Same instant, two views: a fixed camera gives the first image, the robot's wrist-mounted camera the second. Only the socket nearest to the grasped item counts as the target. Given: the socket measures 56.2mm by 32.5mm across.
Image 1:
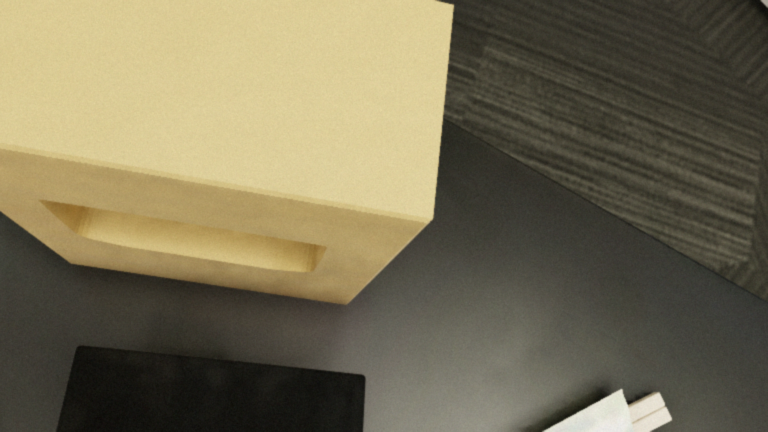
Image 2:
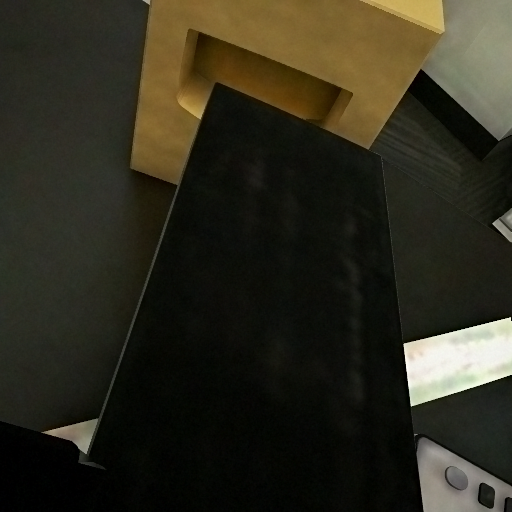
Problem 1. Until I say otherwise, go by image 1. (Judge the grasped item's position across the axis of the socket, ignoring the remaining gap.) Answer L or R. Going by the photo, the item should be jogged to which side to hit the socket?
L
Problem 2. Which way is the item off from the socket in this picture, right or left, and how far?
Right, 11.5 mm
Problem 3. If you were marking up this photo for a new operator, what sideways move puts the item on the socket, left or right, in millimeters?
Left, 11.5 mm
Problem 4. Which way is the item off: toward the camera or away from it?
Toward the camera, 4.1 mm.
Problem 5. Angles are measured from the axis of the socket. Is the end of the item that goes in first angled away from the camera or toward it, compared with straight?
away
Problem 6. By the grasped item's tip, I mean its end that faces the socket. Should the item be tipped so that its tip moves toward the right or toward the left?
Its tip should move toward the right.
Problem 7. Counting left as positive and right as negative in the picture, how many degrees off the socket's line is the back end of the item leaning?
-2°
